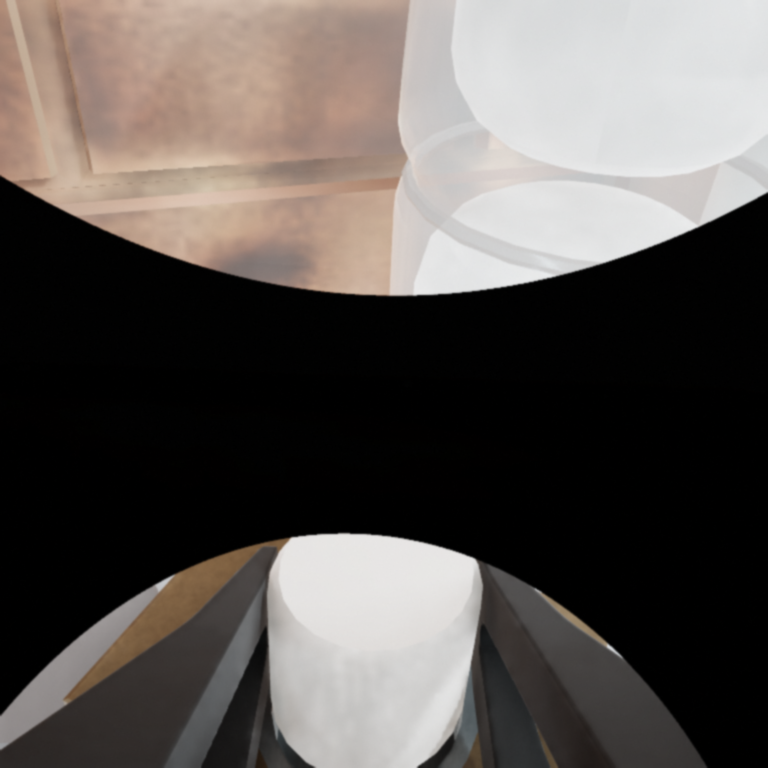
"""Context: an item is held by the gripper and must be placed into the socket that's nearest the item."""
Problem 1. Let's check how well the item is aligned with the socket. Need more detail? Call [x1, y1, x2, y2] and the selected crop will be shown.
[160, 418, 510, 768]
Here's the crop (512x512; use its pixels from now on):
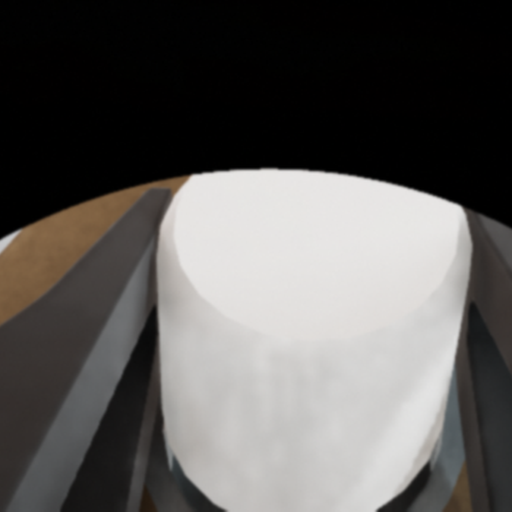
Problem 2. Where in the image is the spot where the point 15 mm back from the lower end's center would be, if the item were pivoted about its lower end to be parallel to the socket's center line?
(310, 315)
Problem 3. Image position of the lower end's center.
(305, 383)
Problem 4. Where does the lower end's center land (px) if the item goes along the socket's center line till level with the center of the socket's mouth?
(304, 403)
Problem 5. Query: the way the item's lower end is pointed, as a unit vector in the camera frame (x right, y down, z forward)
[-0.05, 0.86, 0.51]
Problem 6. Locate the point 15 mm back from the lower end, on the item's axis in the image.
(311, 303)
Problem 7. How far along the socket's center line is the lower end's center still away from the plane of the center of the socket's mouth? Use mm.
5 mm
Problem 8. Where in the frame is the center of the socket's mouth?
(305, 401)
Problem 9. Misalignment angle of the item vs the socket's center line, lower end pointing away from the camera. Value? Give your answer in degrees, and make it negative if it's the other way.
-7
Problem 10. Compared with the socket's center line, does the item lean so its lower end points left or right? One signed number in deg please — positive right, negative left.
0
